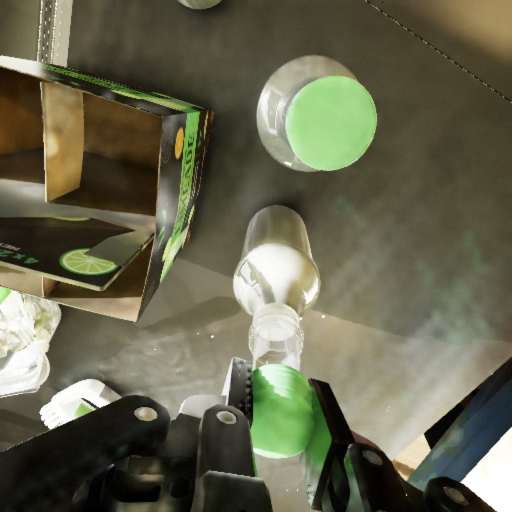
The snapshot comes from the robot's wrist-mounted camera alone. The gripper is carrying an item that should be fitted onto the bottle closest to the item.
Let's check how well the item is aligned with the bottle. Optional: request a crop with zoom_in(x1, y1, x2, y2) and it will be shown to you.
zoom_in(200, 320, 360, 480)
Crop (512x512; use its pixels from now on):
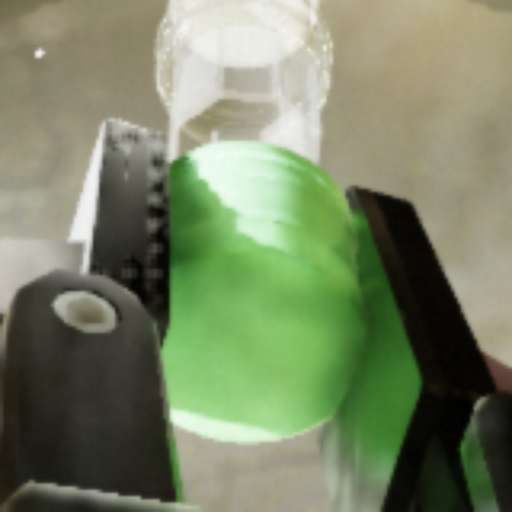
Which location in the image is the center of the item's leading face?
(243, 230)
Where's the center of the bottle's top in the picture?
(242, 152)
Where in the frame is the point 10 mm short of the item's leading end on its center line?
(244, 296)
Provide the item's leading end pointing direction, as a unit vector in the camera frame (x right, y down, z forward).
[0.05, -0.33, 0.94]
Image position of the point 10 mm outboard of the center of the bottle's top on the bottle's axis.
(242, 212)
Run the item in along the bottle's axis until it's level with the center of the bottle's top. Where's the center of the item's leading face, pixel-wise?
(244, 153)
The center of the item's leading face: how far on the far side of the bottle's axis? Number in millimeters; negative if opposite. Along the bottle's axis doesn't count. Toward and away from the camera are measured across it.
0
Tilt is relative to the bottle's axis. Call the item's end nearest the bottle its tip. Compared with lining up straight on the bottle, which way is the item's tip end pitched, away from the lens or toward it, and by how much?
Away from the lens, 4.8°
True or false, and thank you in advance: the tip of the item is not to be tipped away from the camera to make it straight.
True
